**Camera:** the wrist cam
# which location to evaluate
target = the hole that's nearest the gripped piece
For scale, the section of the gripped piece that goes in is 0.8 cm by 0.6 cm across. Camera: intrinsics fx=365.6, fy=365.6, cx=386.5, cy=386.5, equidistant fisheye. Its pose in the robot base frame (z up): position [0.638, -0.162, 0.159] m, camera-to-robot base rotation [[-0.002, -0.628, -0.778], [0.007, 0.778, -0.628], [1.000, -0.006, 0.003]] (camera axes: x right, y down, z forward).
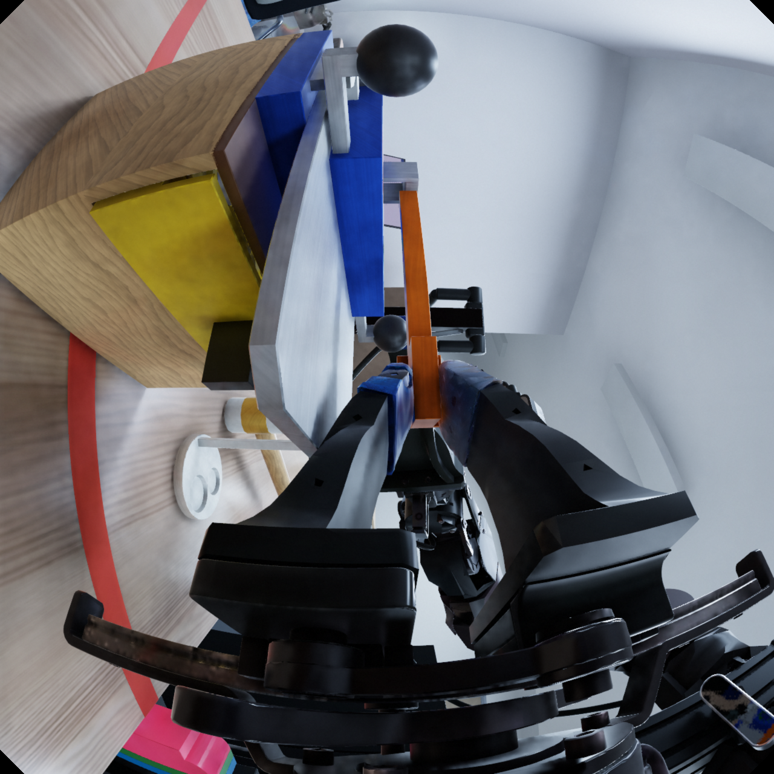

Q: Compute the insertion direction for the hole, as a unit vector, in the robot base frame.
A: [0.30, -0.95, 0.00]
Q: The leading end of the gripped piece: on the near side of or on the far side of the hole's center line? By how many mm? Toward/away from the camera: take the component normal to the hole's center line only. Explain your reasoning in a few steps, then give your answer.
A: Leading end at (407, 193), hole at (391, 191)
Gap along the axis ≈ 3.4 mm
Pushed straight in, it lands at (407, 189)
Its miss has a component of 1.0 px to the near side
Scale that way ≈ 1.64 px/mm
Offset = 1.0 / 1.64 = 0.6 mm
Answer: near side, 0.6 mm
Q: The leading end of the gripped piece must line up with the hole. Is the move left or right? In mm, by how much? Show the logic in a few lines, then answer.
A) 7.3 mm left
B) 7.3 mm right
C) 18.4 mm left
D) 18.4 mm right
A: Leading end at (407, 193), hole at (391, 191)
Gap along the axis ≈ 3.4 mm
Pushed straight in, it lands at (407, 189)
Its miss has a component of 15.9 px right
Scale that way ≈ 2.18 px/mm
Offset = 15.9 / 2.18 = 7.3 mm
Answer: A
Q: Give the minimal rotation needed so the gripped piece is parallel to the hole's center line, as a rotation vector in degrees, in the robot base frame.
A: [-1, 0, -8]
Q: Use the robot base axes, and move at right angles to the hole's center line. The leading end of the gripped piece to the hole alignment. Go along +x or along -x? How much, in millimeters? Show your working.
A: Move right ≈ -7.3 mm, along [0.06, 0.02, 1.00]
Move to the far side ≈ 0.6 mm, along [-0.95, -0.30, 0.06]
x: -7.3 × 0.06 + 0.6 × -0.95 = -1.0 mm
Answer: -x, 1.0 mm
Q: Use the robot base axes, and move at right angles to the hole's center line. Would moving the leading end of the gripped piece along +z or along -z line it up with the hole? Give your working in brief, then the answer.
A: Move right ≈ -7.3 mm, along [0.06, 0.02, 1.00]
Move to the far side ≈ 0.6 mm, along [-0.95, -0.30, 0.06]
z: -7.3 × 1.0 + 0.6 × 0.06 = -7.3 mm
Answer: -z
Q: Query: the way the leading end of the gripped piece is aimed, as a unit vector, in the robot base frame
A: [0.43, -0.90, -0.02]
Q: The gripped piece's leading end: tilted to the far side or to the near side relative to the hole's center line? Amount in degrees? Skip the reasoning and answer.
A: near side, 8°
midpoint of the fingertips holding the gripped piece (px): (421, 365)
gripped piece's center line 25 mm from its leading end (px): (411, 236)
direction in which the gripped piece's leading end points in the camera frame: [-0.03, -0.97, 0.23]
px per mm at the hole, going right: 2.2
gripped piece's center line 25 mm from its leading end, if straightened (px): (410, 230)
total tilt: 8°
